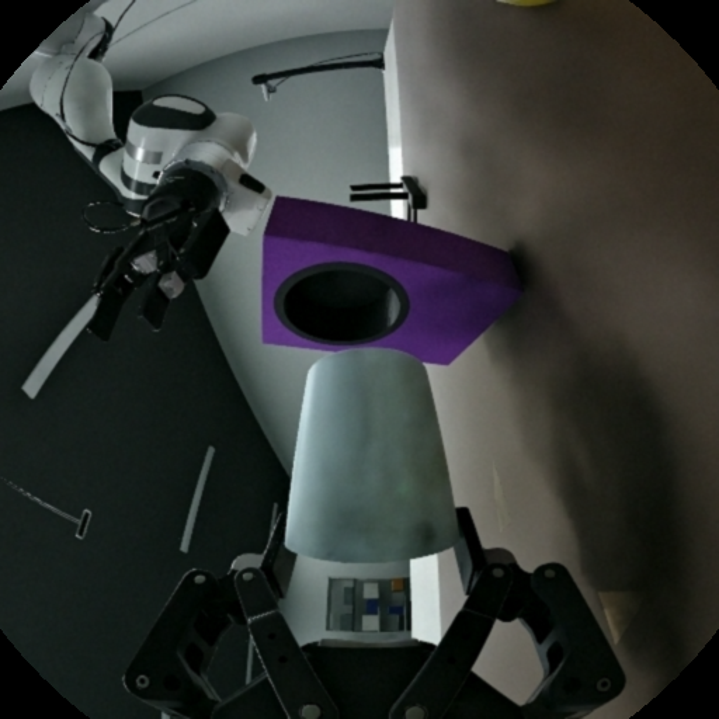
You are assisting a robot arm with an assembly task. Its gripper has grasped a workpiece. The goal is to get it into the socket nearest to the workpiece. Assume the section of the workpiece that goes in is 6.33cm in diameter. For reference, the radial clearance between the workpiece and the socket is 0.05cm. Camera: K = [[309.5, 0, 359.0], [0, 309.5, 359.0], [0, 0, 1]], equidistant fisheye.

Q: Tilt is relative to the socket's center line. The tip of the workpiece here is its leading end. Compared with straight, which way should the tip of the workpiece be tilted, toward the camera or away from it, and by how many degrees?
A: Away from the camera, 5°

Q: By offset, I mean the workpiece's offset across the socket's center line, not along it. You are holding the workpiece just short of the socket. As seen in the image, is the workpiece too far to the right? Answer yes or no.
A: Yes

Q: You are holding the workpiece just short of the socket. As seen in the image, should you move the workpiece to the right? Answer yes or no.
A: No

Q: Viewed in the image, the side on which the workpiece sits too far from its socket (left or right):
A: Right
